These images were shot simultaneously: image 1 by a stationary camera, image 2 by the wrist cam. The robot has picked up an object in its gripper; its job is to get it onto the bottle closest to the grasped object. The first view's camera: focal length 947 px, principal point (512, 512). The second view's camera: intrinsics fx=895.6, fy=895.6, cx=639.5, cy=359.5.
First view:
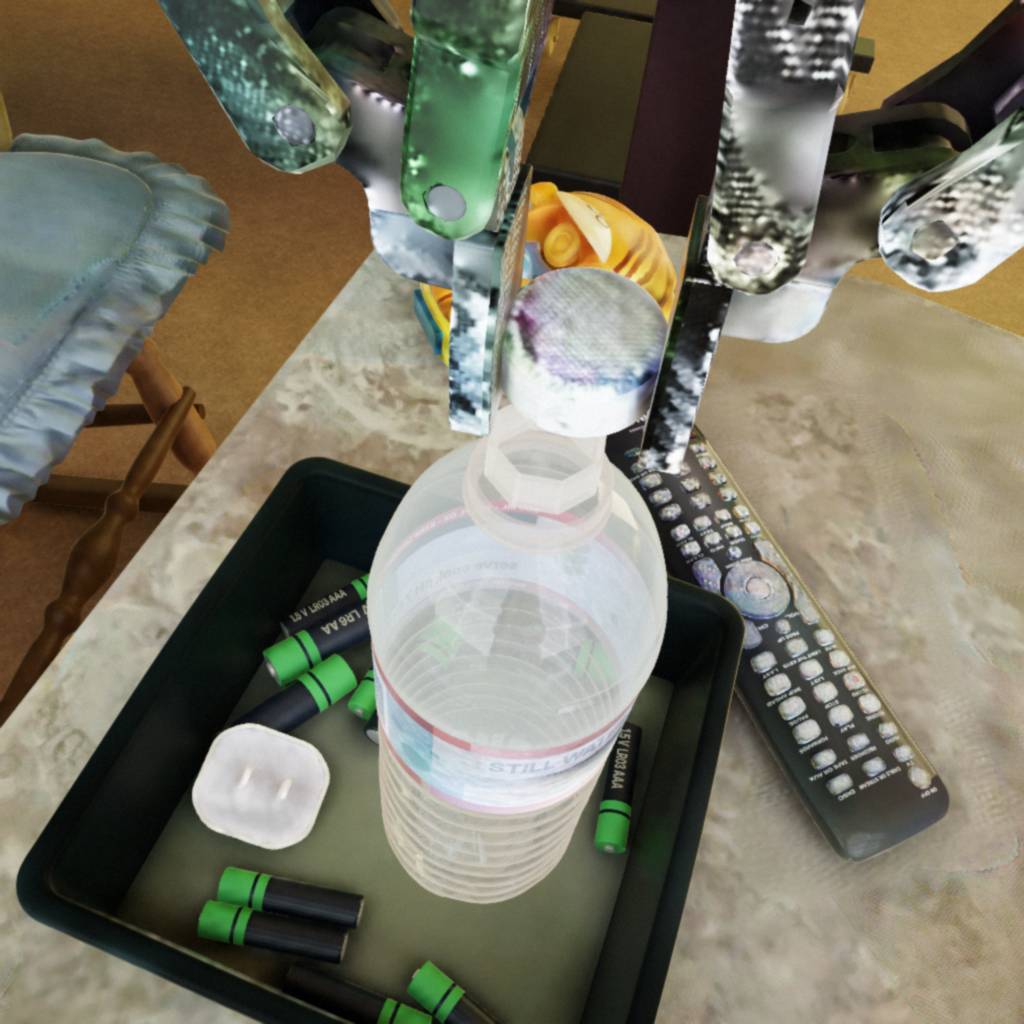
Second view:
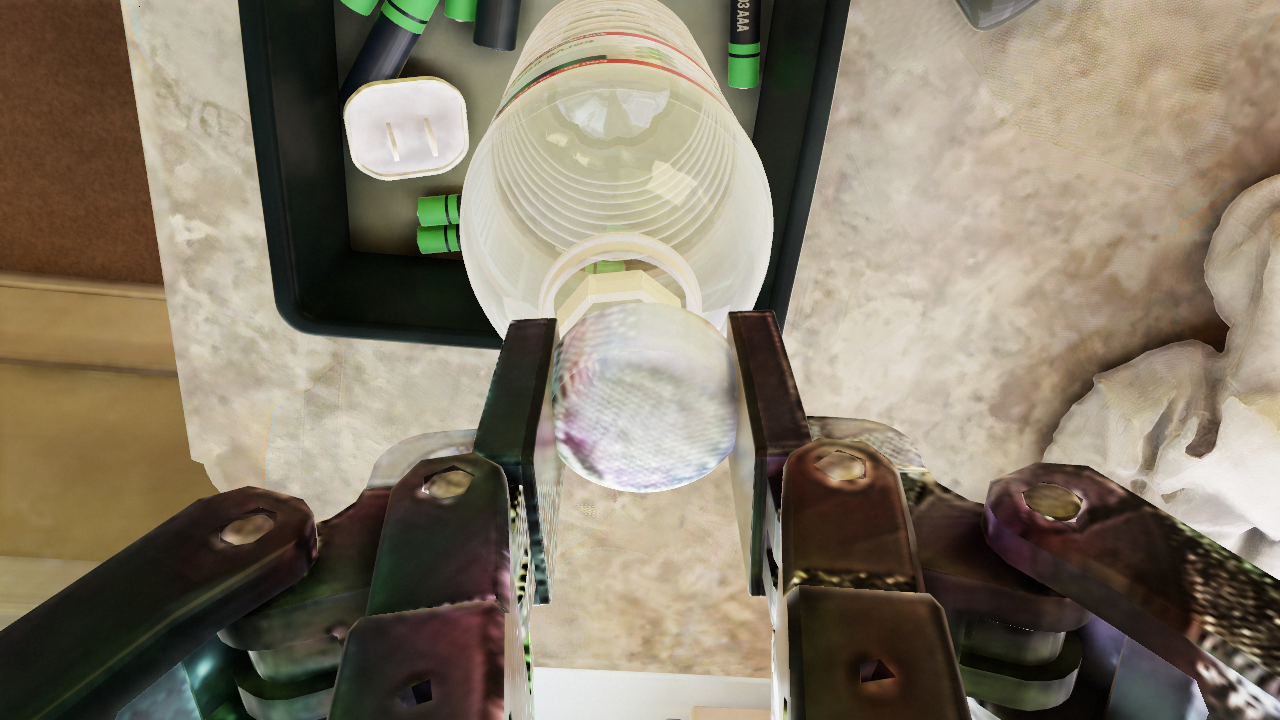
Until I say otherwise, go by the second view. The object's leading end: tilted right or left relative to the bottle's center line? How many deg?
2° right

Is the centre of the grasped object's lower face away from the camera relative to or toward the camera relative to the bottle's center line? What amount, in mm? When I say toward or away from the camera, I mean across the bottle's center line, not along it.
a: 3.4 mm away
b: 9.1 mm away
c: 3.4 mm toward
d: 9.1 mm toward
c

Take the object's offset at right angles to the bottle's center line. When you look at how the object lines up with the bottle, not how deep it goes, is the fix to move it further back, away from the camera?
Yes

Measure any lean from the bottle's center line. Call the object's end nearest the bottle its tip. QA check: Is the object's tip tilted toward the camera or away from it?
The tip is tilted 10° toward the camera.

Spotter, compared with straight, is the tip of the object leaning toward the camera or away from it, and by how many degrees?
Toward the camera, 10°

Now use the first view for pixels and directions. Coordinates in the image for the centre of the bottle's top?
(547, 439)

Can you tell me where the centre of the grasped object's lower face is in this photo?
(579, 368)

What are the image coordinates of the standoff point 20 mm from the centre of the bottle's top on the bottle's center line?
(563, 355)

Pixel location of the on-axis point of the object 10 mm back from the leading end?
(585, 330)

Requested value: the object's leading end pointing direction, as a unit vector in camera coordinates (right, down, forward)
[-0.03, 0.47, 0.88]

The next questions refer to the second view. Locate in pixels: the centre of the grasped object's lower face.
(642, 378)

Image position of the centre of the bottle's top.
(621, 350)

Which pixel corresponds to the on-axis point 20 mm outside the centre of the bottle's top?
(624, 419)

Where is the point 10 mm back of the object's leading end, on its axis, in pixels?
(644, 426)

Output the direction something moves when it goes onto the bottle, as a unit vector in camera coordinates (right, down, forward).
[-0.04, -0.49, 0.87]

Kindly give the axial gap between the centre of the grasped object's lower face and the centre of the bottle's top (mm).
14.7

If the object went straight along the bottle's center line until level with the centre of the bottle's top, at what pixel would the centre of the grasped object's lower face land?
(639, 330)

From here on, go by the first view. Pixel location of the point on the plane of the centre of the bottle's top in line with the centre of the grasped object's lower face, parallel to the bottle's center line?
(567, 428)

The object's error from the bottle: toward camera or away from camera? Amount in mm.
Away from camera, 3.3 mm.
